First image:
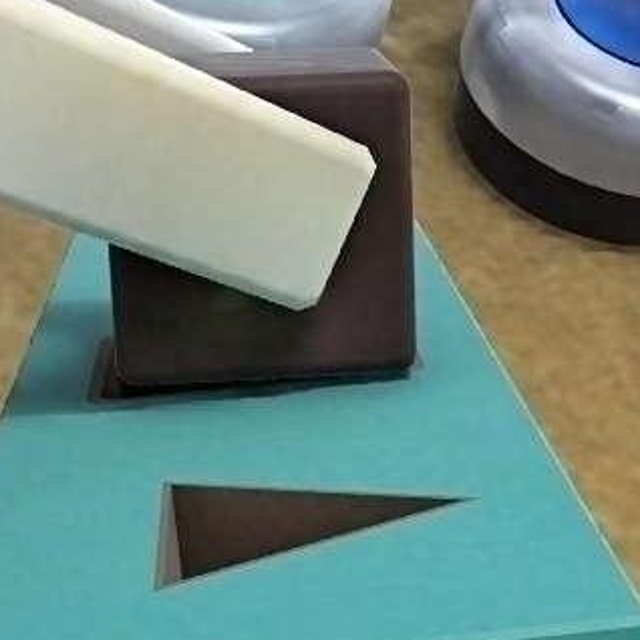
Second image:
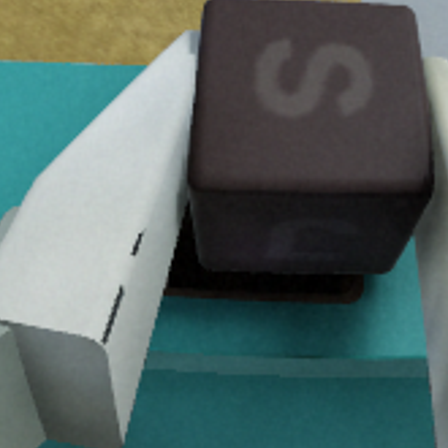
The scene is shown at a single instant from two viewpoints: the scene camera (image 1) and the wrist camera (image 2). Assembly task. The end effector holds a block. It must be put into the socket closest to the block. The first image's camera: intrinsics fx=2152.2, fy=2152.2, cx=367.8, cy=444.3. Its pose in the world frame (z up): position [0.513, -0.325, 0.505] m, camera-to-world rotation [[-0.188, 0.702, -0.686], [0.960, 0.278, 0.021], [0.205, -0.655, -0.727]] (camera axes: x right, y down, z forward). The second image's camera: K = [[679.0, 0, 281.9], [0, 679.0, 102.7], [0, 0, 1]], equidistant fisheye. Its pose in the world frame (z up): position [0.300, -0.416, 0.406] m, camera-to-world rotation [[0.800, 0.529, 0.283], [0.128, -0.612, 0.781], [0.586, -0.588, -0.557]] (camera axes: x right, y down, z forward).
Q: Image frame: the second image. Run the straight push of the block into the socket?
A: No. Tilt the block's tail end 3 degrees towards the camera, pivoting on its leading end. Shift the block 6.8 mm left and 1.4 mm towards the camera. Then slide it straight in.
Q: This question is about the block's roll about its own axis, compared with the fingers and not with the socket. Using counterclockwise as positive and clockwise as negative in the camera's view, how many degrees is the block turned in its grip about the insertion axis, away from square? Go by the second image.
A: +5°
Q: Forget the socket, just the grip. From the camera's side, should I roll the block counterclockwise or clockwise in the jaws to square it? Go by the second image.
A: clockwise
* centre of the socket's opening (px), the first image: (253, 352)
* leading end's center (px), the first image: (263, 350)
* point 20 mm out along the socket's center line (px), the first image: (234, 179)
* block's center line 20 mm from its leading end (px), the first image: (255, 171)
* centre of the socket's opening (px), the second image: (256, 197)
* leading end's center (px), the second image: (296, 189)
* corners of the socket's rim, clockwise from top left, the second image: (169, 108), (351, 116), (354, 295), (150, 286)
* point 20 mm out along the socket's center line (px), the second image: (256, 145)
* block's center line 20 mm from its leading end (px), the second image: (306, 128)
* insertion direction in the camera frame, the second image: [-0.04, 0.51, 0.86]
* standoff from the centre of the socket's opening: 1.6 mm
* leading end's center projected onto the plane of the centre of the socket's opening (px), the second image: (296, 193)
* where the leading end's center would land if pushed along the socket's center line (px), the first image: (264, 363)
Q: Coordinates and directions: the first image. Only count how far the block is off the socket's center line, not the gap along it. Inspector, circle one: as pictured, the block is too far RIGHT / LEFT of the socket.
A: Right
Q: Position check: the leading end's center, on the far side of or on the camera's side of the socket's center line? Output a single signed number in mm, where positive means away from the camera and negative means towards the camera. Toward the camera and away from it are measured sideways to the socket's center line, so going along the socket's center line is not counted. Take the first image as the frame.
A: -6.9
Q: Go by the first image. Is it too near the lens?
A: Yes
